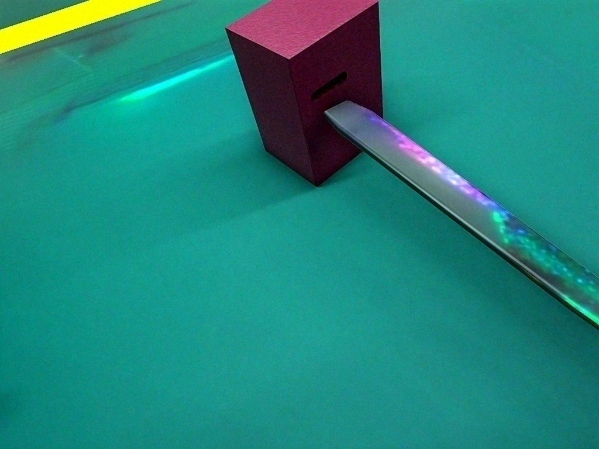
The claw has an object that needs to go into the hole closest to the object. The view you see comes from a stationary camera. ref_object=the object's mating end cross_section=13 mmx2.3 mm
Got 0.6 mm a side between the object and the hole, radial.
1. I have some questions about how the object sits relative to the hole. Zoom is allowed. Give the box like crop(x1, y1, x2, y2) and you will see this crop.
crop(260, 40, 500, 280)
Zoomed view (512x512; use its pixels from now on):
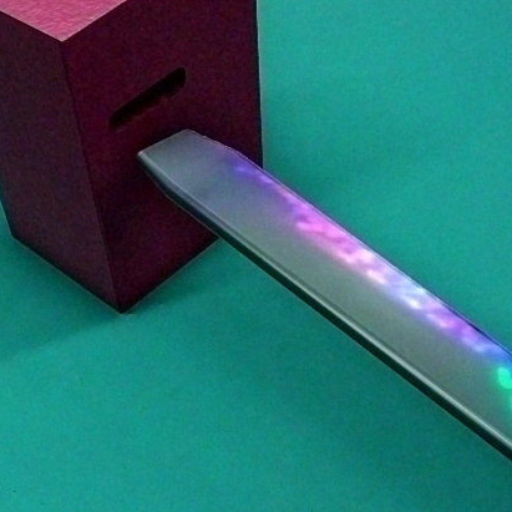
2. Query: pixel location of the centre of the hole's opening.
(147, 101)
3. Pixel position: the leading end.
(162, 144)
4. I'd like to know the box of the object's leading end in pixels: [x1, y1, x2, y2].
[133, 127, 190, 162]
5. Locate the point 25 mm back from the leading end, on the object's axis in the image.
(294, 243)
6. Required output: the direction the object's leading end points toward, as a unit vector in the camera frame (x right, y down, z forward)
[-0.62, -0.62, 0.48]
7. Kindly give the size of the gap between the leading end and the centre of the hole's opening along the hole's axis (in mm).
2.8
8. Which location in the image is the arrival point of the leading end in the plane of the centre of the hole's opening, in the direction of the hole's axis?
(149, 137)
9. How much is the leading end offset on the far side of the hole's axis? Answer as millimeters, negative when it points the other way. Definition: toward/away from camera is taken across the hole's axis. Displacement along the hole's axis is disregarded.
+3.7
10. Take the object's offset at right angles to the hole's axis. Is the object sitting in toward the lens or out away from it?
out
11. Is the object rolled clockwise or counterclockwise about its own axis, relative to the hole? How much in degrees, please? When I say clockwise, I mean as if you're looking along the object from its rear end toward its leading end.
9° clockwise
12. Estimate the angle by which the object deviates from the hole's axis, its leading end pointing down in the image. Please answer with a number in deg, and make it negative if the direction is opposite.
-7
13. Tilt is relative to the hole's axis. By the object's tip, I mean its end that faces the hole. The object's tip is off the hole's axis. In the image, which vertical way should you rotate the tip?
Down
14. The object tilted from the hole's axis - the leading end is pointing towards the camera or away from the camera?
Towards
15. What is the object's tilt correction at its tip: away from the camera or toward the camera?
The tip needs 3° away from the camera.
